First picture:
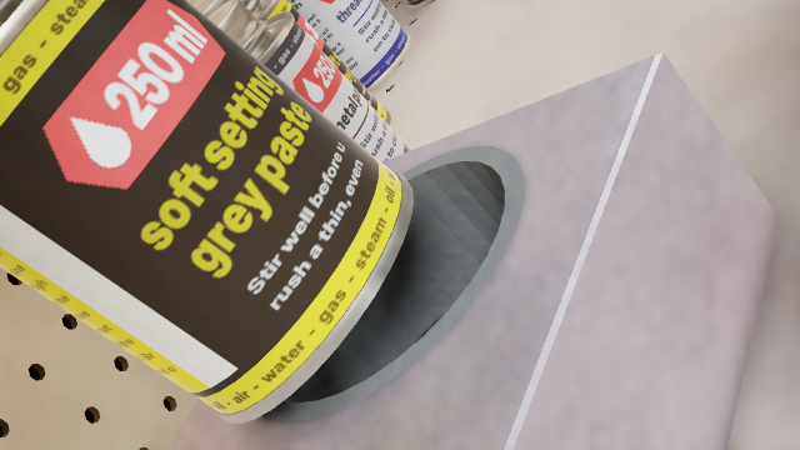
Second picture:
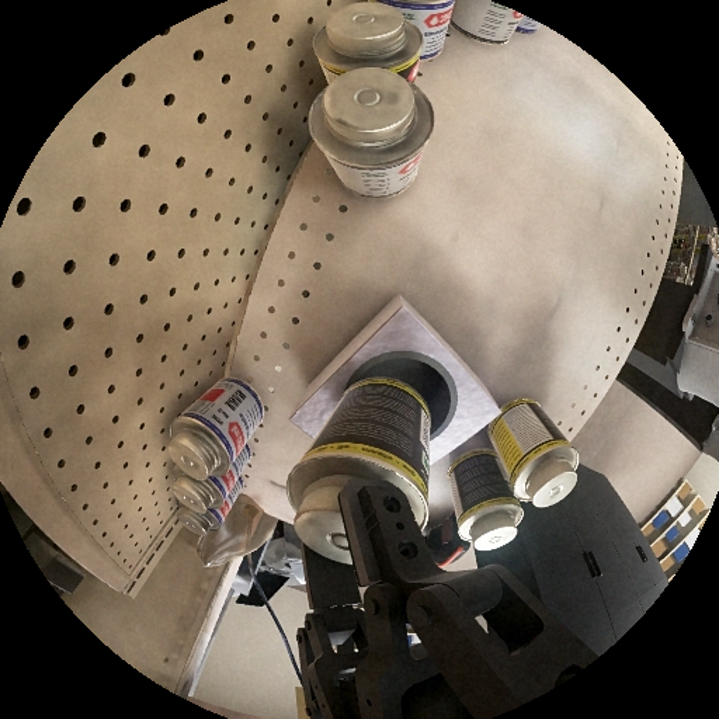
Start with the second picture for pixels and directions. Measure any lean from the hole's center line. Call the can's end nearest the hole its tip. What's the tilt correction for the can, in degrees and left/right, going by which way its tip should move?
8° left
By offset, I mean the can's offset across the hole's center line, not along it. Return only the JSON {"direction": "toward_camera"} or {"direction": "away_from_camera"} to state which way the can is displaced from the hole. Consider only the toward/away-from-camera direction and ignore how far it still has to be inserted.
{"direction": "away_from_camera"}
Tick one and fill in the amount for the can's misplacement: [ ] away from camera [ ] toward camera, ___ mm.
Away from camera, 6.0 mm
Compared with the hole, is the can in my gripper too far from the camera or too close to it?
It's too far from the camera.
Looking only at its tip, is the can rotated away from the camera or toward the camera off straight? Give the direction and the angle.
Away from the camera, 4°
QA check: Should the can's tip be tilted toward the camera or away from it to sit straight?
The tip should be tilted 4° toward the camera.
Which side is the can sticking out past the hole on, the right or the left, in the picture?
left
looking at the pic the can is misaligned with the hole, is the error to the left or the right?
to the left
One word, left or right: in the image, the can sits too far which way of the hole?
left
